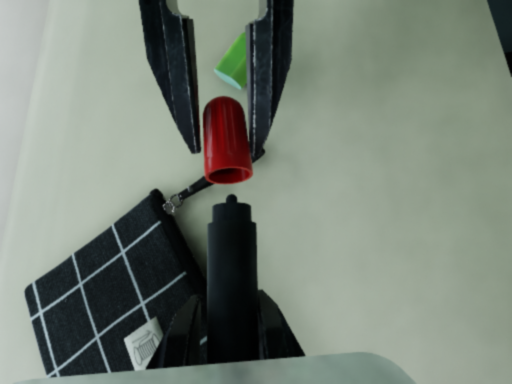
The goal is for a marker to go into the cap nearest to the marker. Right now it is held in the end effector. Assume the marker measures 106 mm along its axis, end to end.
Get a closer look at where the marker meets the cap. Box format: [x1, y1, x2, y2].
[120, 150, 350, 380]
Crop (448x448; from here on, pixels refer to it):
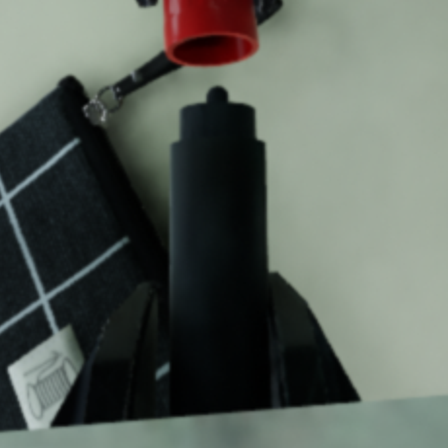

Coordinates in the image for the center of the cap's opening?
(212, 50)

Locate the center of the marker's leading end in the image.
(217, 86)

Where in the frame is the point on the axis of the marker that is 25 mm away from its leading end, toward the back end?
(218, 210)

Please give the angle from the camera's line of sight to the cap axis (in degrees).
69

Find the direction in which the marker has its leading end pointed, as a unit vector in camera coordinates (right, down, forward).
[-0.03, -0.96, 0.27]

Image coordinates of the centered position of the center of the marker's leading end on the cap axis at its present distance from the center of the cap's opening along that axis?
(215, 85)

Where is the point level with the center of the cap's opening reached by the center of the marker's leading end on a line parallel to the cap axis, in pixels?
(214, 50)

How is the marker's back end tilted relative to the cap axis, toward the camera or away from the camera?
away

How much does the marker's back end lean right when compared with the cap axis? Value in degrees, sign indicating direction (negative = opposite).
-4

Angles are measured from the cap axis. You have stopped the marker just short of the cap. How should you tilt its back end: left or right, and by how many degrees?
Right, 4°
